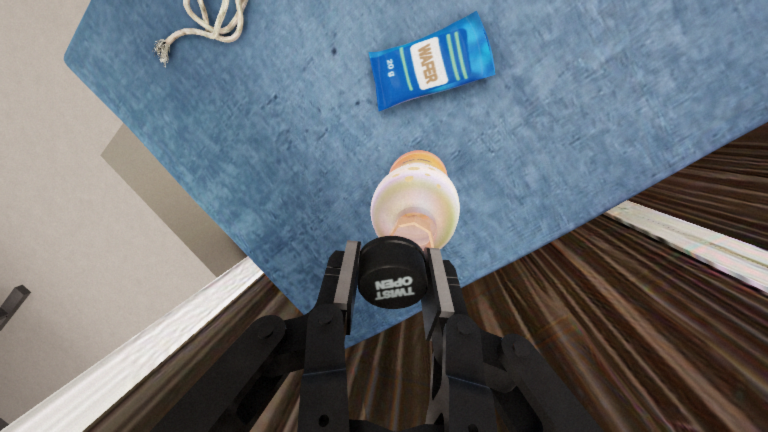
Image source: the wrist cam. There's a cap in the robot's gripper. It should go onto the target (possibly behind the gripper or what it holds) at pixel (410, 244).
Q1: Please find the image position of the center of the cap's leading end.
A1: (391, 260)
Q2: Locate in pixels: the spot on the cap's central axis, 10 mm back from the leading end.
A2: (391, 276)
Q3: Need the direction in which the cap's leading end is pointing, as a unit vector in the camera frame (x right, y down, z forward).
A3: [0.02, -0.60, 0.80]
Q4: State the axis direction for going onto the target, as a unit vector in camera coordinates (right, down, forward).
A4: [0.16, -0.31, 0.94]
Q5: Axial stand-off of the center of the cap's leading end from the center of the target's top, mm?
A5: 25.2 mm
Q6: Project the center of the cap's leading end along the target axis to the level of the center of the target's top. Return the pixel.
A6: (397, 240)
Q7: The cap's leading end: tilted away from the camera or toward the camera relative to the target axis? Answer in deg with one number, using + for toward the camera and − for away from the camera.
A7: 17
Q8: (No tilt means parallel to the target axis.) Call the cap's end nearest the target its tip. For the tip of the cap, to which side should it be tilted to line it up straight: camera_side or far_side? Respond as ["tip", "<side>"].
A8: ["tip", "far_side"]
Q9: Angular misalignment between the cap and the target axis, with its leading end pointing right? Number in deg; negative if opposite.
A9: -10
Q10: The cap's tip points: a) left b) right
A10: a
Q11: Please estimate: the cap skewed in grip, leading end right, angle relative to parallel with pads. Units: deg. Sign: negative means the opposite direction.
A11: 0
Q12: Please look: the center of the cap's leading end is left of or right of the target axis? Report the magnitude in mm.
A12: 7.9 mm left
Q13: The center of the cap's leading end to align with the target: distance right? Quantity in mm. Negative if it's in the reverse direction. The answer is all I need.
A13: 7.9
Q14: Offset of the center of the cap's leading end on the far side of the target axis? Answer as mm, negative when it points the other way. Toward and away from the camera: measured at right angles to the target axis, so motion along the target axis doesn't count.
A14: -0.6
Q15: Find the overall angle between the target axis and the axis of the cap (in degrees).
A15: 20
